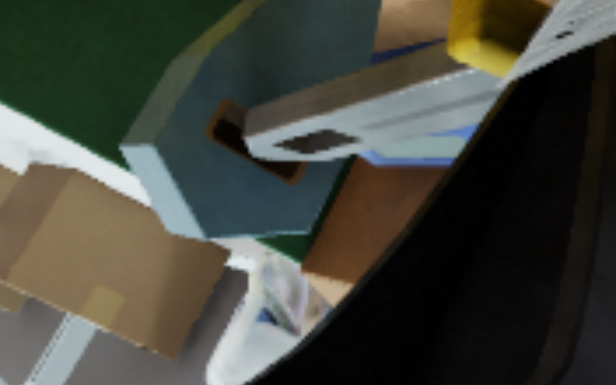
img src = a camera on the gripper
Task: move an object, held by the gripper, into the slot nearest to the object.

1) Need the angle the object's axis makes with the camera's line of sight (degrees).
30

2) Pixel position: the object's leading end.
(261, 142)

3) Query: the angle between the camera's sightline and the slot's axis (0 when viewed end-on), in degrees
20

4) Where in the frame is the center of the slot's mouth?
(260, 142)

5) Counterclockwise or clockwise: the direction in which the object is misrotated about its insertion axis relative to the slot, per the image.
counterclockwise

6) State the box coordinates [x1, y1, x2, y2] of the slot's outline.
[209, 102, 308, 182]

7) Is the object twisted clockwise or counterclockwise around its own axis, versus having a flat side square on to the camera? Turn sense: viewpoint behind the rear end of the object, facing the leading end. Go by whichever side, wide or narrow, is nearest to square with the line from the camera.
Clockwise

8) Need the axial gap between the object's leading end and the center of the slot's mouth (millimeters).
1.8

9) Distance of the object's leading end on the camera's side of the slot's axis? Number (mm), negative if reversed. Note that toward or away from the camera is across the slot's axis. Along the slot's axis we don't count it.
0.5

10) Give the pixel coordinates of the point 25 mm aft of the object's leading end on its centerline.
(323, 124)

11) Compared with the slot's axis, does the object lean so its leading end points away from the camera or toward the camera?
Toward

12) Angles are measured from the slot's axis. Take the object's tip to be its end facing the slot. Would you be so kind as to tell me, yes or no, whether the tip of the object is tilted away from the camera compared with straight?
No
